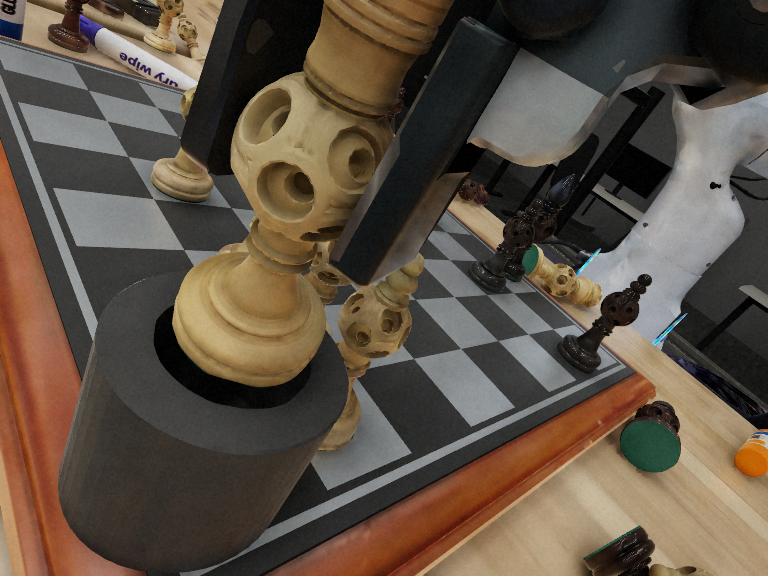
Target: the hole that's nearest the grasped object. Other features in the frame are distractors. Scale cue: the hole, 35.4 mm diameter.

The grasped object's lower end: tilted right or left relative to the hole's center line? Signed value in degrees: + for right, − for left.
1.1
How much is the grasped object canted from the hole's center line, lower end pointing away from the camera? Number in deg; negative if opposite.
12.6
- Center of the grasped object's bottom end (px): [248, 327]
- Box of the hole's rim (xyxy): [153, 295, 310, 408]
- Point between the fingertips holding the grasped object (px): [300, 213]
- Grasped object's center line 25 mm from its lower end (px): [282, 247]
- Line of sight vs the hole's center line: 49.7°
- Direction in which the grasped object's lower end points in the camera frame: [-0.43, 0.65, 0.63]
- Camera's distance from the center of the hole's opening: 11.2 cm
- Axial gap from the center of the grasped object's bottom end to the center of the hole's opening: 6.1 mm
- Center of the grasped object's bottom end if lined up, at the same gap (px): [247, 326]
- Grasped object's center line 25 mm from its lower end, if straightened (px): [291, 234]
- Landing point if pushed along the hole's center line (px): [239, 347]
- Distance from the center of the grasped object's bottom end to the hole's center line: 0.5 mm
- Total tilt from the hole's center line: 12.6°
